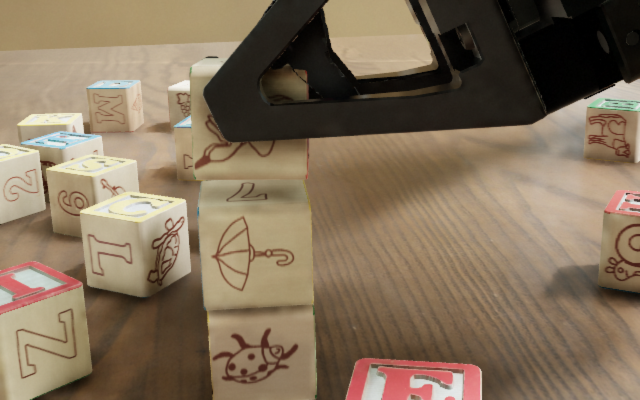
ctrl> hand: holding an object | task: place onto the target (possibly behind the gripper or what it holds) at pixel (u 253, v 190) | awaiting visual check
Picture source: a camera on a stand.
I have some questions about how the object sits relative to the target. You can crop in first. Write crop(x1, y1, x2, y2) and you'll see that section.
crop(160, 30, 370, 240)
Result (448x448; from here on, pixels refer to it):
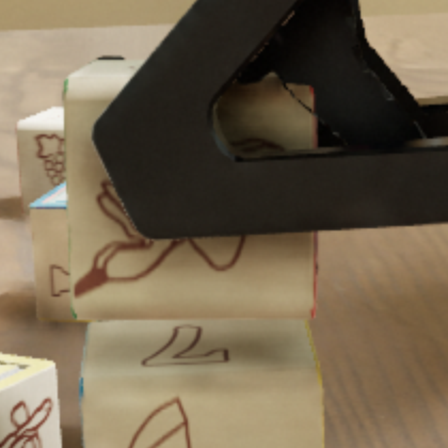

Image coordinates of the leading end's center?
[201, 299]

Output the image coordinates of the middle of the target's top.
[198, 342]

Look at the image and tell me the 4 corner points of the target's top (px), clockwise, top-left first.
[86, 318], [306, 307], [323, 370], [77, 382]

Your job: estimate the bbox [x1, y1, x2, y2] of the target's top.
[77, 307, 323, 382]

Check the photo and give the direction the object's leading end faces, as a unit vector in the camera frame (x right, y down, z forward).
[0.00, 0.97, 0.24]

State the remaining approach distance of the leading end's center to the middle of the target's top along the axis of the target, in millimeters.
6.6 mm

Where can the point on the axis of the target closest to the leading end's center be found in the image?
[196, 294]

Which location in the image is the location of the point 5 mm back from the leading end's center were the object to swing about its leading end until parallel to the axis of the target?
[200, 262]

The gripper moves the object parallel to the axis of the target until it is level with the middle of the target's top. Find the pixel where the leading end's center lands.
[204, 348]

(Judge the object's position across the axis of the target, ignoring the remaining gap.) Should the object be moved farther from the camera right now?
Yes

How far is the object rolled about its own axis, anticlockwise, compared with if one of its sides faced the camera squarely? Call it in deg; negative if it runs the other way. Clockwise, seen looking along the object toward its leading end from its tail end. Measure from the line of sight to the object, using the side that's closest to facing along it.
-4

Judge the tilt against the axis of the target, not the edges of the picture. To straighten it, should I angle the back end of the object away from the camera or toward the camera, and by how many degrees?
Toward the camera, 4 degrees

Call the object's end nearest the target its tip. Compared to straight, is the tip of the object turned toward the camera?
Yes

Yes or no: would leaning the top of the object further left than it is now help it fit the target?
yes

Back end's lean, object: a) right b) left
a

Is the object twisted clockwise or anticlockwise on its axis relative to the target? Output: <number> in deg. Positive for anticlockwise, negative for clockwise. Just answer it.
-5
